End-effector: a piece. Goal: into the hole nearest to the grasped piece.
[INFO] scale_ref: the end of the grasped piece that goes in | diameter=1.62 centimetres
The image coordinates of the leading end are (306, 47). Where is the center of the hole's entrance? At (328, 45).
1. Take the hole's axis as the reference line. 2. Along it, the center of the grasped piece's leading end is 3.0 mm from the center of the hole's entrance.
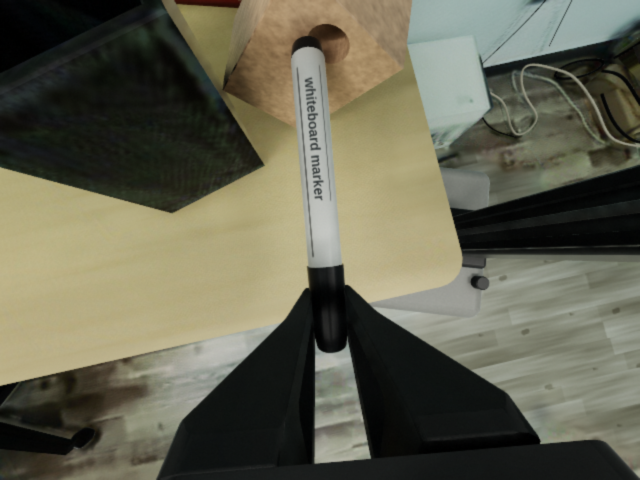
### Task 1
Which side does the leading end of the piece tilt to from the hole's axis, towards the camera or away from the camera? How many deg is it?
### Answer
1.4 degrees towards
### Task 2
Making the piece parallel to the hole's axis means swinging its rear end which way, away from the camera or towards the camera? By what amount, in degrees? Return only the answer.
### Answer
1.4 degrees towards
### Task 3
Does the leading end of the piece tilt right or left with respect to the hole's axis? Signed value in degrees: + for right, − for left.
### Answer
-13.2
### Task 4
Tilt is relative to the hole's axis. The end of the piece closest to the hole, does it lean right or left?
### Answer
It leans left.
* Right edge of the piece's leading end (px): (322, 47)
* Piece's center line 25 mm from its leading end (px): (311, 99)
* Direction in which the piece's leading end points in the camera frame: [-0.08, -1.00, 0.00]
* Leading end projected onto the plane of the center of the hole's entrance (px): (307, 41)
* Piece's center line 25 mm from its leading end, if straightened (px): (299, 97)
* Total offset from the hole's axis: 0.010 m
